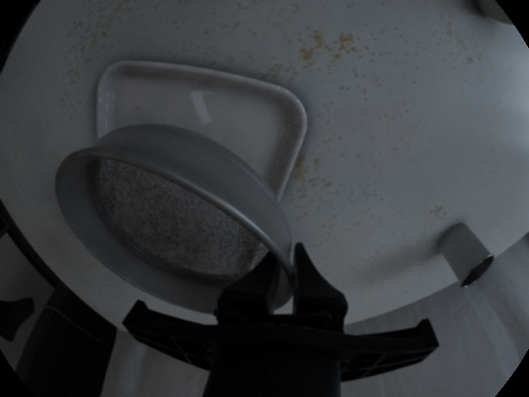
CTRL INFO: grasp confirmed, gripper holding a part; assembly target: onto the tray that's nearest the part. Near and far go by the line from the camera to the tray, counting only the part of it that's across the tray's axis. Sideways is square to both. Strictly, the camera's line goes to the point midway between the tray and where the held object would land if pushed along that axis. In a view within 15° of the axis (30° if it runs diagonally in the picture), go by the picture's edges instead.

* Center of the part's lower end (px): (179,223)
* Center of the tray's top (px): (175,205)
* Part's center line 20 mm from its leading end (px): (170,241)
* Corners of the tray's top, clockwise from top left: (99,60), (319,99), (242,293), (117,257)
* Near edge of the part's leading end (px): (229,148)
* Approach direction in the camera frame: [0.01, -0.54, 0.84]
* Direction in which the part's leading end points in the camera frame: [0.14, -0.67, 0.73]
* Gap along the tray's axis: 25.1 mm
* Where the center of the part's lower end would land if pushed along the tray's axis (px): (187,207)
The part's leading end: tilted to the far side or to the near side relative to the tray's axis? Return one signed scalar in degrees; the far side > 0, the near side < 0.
-12
